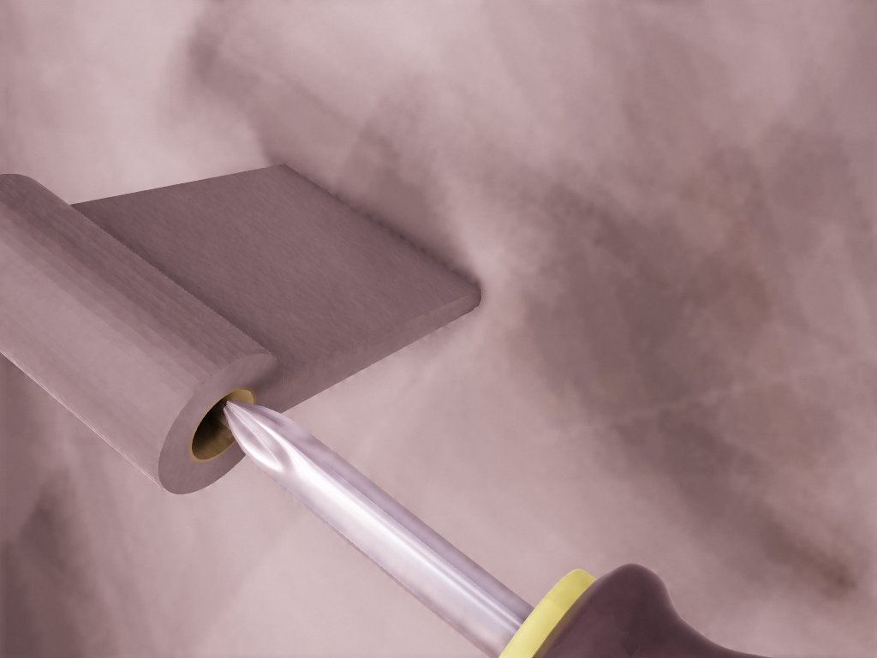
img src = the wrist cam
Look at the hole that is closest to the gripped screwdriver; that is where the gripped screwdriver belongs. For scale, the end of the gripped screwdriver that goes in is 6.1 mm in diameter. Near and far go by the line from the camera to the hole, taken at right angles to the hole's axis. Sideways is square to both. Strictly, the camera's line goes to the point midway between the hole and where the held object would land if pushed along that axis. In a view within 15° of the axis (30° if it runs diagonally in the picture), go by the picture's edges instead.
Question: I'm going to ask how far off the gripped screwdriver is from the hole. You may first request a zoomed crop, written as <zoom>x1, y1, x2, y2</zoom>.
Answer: <zoom>110, 240, 430, 560</zoom>
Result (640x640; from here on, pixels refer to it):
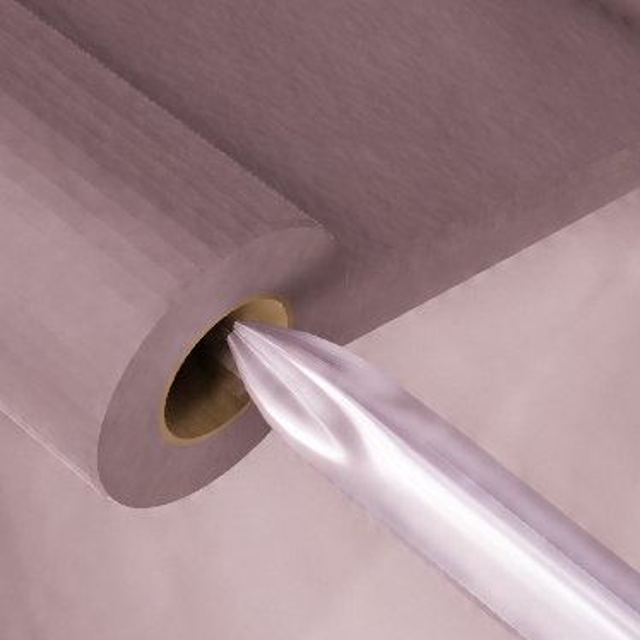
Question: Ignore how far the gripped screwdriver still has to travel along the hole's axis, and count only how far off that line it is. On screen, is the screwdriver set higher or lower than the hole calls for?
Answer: higher
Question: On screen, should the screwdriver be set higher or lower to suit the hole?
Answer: lower
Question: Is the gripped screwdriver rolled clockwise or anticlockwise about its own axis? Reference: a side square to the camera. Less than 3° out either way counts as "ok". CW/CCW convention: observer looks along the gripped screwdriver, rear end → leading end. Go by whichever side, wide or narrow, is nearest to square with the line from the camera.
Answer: Anticlockwise
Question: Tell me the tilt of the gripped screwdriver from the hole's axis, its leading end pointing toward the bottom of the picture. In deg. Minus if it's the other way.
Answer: -1.1
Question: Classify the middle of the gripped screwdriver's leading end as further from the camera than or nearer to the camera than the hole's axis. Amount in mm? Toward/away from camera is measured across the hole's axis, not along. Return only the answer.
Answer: Nearer, 2.3 mm
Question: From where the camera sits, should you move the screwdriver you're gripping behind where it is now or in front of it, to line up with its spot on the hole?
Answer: Behind
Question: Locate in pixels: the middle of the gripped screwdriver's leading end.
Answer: (237,329)
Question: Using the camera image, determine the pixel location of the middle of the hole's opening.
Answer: (227,369)
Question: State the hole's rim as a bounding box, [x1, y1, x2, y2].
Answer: [164, 299, 287, 438]
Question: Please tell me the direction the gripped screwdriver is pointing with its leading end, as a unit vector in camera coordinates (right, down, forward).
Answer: [-0.76, -0.53, 0.37]
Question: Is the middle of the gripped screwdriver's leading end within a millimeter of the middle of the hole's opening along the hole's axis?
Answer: Yes
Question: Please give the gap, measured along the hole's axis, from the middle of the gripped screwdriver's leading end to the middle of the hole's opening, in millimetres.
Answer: 0.2 mm
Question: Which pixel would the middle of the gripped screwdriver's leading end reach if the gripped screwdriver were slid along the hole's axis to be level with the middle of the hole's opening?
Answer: (235,327)
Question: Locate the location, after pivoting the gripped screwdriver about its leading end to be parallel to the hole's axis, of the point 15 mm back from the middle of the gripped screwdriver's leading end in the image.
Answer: (449,493)
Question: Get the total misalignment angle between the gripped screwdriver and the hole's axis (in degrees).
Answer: 1.1°
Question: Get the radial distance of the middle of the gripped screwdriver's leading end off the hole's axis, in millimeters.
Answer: 3.0 mm
